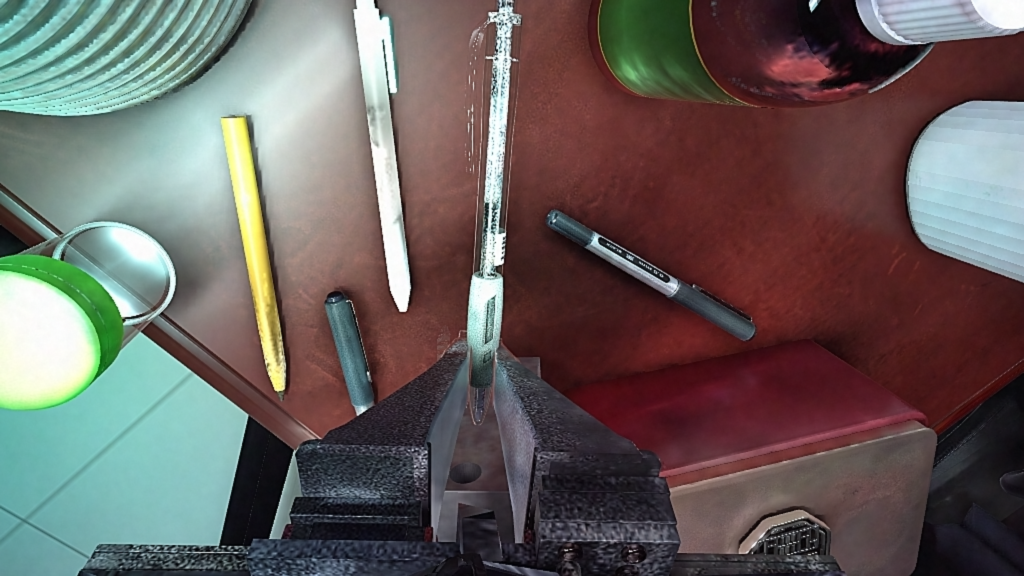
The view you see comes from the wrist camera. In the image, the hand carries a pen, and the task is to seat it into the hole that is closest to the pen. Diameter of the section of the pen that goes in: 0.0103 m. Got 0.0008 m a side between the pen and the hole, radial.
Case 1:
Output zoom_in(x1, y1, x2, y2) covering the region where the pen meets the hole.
zoom_in(330, 290, 570, 530)
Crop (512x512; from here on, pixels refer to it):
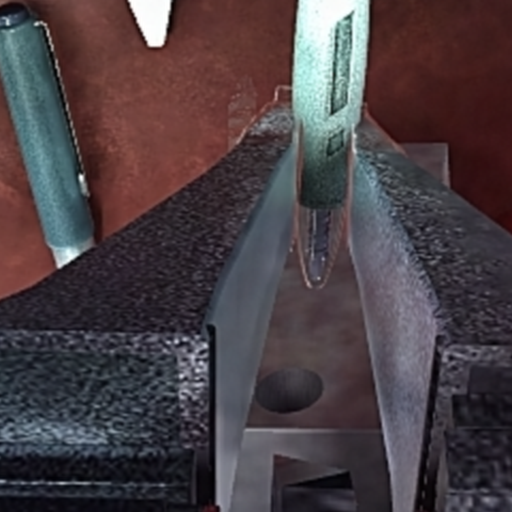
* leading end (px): [314, 285]
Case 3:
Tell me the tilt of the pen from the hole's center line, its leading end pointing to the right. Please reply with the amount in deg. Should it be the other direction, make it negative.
-9
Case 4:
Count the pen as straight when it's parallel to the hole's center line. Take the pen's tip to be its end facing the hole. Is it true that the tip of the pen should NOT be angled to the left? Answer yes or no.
yes
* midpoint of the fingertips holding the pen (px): [324, 126]
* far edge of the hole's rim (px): [287, 368]
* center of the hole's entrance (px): [289, 389]
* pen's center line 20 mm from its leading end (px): [322, 178]
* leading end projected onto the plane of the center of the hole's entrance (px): [326, 392]
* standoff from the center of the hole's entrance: 0.0220 m
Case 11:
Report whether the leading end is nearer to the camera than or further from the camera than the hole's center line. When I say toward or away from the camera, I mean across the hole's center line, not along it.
nearer
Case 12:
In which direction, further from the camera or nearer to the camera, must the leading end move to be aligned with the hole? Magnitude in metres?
0.0022 m further
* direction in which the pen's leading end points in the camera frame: [-0.08, 0.94, 0.34]
